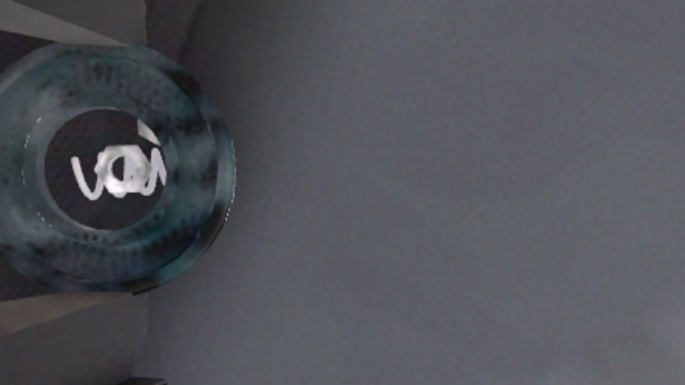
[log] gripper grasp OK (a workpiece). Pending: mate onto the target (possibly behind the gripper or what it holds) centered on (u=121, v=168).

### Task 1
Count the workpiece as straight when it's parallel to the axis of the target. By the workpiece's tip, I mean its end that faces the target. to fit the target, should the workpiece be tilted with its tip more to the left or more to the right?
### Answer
left
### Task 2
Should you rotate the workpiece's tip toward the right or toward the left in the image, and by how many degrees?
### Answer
Toward the left, 4°
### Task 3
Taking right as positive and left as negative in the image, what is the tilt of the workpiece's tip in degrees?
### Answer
4°
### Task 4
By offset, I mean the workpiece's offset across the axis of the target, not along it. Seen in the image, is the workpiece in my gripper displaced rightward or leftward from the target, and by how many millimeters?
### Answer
Leftward, 1.8 mm
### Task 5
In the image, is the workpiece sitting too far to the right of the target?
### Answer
No
